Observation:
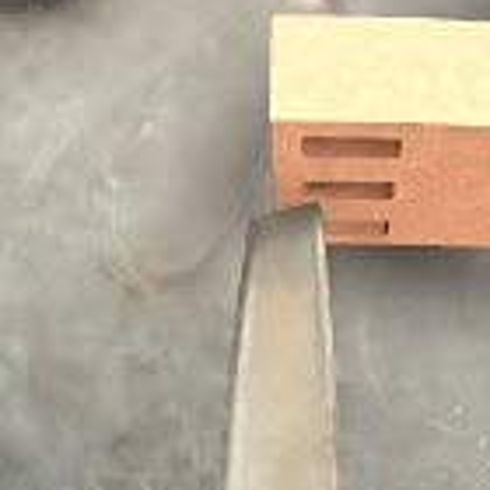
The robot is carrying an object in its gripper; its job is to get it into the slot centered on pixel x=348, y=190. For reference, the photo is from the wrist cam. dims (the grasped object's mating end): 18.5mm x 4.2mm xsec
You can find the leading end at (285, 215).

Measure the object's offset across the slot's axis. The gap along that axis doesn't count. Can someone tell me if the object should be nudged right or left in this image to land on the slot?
It should be nudged right.
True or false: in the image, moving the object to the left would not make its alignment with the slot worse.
False
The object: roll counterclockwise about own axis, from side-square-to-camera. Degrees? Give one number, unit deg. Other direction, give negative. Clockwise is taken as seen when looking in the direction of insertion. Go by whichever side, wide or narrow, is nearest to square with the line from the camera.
21
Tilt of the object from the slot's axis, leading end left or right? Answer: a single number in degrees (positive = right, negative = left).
0
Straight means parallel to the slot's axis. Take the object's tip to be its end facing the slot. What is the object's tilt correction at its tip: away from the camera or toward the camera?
The tip needs 15° toward the camera.
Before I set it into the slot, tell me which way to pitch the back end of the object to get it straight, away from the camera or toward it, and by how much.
Away from the camera by 15°
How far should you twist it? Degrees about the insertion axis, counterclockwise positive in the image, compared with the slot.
-20
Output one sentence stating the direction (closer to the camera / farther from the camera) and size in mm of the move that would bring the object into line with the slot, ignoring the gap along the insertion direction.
Move it 2 mm farther from the camera.
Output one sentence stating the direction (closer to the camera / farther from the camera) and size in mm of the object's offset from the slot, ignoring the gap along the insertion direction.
The object is 2 mm closer to the camera.
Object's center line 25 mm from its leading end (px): (283, 294)
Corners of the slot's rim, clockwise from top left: (302, 180), (395, 182), (393, 200), (301, 198)
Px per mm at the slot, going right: 4.4
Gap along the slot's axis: 9 mm
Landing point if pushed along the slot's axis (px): (286, 185)
